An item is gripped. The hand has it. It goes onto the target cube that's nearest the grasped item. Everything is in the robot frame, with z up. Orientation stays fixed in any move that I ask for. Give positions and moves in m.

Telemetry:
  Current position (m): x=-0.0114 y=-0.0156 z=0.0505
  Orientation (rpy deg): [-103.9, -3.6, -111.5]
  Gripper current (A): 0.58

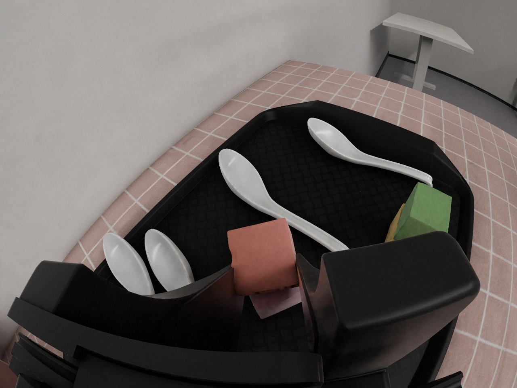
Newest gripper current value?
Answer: 0.58 A
